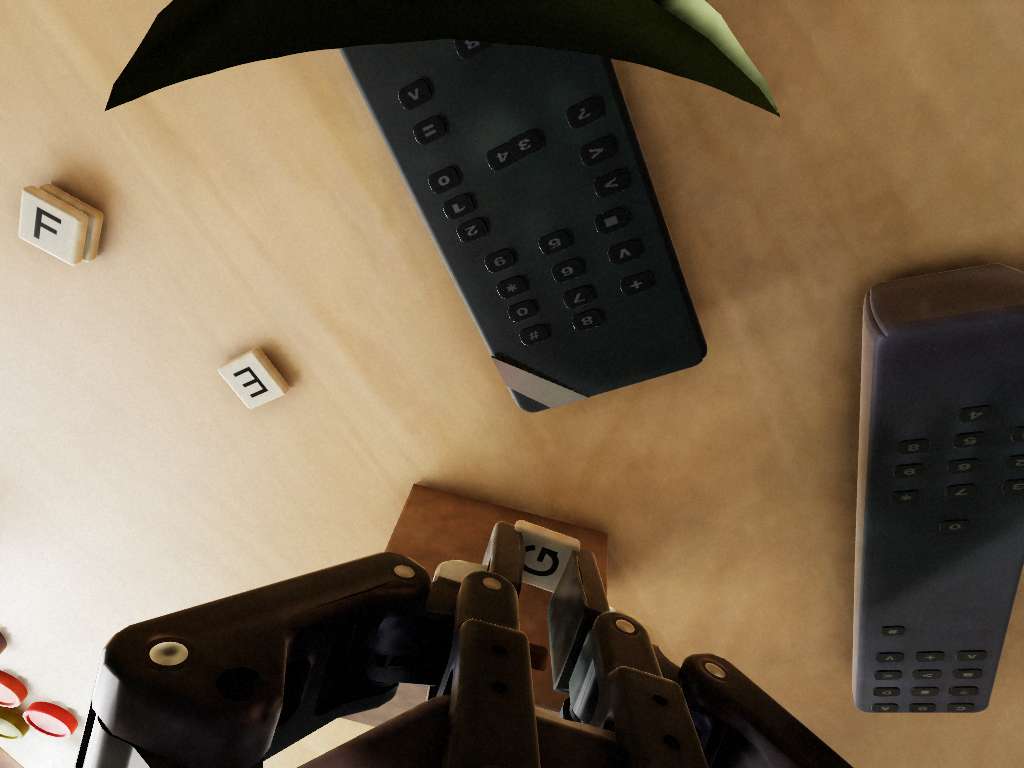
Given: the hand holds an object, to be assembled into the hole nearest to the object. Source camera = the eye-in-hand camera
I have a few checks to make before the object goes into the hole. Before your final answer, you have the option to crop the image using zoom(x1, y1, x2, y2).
zoom(390, 470, 600, 680)
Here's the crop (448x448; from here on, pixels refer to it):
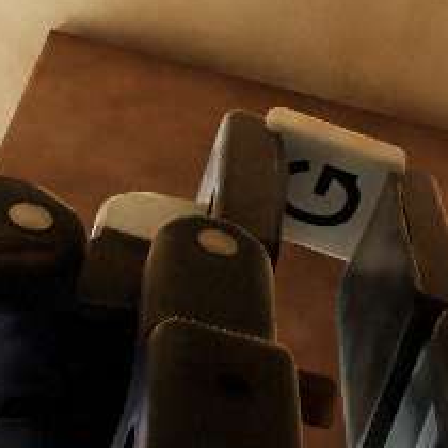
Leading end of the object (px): (294, 234)
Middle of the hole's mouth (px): (258, 384)
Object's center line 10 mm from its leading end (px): (318, 182)
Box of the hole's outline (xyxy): [174, 339, 339, 431]
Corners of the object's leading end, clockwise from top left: (231, 201), (361, 246), (359, 269), (226, 222)
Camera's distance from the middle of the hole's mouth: 20.3 cm
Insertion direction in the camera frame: [-0.20, 0.82, 0.54]

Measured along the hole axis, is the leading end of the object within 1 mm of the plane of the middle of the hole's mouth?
No
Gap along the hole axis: 25.4 mm
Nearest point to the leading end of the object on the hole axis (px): (295, 271)
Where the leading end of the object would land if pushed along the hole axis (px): (257, 347)

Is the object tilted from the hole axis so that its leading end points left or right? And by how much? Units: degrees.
5° left

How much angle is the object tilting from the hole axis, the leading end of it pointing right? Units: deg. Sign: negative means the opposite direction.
-5

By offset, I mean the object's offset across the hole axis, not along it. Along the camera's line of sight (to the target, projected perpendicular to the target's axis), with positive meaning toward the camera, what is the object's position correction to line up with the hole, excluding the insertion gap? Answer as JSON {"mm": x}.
{"mm": 5.6}

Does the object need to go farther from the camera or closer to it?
Closer to the camera, by 5.6 mm.

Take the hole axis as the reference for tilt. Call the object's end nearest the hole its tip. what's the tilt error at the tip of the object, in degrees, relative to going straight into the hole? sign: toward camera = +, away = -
+6°
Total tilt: 8°
